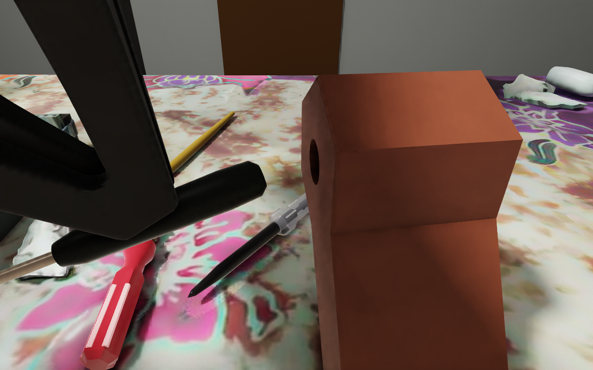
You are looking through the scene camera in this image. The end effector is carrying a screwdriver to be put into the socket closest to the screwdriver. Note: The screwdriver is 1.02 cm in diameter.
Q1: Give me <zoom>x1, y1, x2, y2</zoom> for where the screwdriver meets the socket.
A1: <zoom>150, 70, 360, 280</zoom>
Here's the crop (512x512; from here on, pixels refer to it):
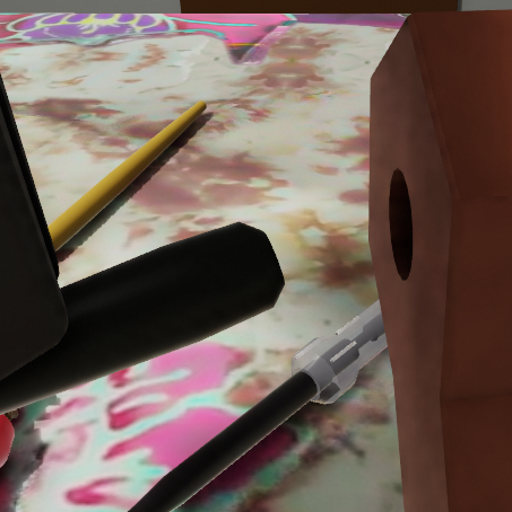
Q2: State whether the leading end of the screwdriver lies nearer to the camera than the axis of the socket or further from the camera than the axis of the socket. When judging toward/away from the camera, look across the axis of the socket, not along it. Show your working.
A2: Leading end at (273, 258), socket at (400, 224)
Gap along the axis ≈ 15.3 mm
Pushed straight in, it lands at (418, 247)
Its miss has a component of 17.0 px nearer to the camera
Scale that way ≈ 1.91 px/mm
Offset = 17.0 / 1.91 = 8.9 mm
Answer: nearer
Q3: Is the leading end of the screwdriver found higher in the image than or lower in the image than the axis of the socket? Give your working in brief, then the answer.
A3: Leading end at (273, 258), socket at (400, 224)
Gap along the axis ≈ 15.3 mm
Pushed straight in, it lands at (418, 247)
Its miss has a component of 24.1 px toward the bottom of the picture
Scale that way ≈ 9.01 px/mm
Offset = 24.1 / 9.01 = 2.7 mm
Answer: lower
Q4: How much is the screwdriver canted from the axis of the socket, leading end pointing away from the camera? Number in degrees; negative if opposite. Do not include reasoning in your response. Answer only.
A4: +4
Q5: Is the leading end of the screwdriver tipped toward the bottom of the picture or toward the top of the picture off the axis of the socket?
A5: up
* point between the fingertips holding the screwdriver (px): (5, 342)
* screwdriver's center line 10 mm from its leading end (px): (181, 294)
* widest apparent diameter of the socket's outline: 112 px
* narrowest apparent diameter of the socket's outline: 23 px
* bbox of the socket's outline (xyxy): [389, 168, 412, 280]
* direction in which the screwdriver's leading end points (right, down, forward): [0.91, -0.37, 0.19]
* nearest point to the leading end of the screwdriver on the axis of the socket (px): (268, 233)
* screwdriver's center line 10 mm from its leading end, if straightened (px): (174, 265)
